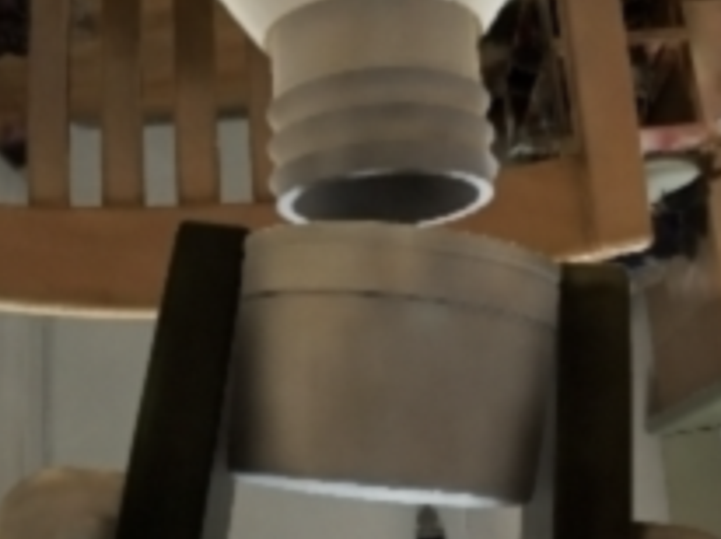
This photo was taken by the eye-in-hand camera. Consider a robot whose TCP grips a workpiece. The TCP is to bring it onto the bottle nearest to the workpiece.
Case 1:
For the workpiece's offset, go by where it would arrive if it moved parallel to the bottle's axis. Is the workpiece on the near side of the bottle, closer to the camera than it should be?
Yes

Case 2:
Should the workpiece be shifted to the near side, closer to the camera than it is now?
No

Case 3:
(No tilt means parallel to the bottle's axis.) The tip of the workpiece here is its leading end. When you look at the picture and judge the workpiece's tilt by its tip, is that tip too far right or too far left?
The tip is too far right.

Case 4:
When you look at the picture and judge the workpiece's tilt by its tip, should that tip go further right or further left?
The tip should go further left.

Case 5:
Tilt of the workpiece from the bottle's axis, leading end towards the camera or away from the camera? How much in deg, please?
Away, 1°
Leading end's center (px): (401, 266)
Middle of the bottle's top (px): (385, 202)
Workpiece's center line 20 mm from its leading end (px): (381, 462)
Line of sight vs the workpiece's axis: 76°
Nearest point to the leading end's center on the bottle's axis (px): (392, 295)
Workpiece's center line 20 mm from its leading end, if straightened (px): (417, 462)
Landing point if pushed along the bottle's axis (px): (393, 163)
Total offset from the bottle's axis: 14.3 mm
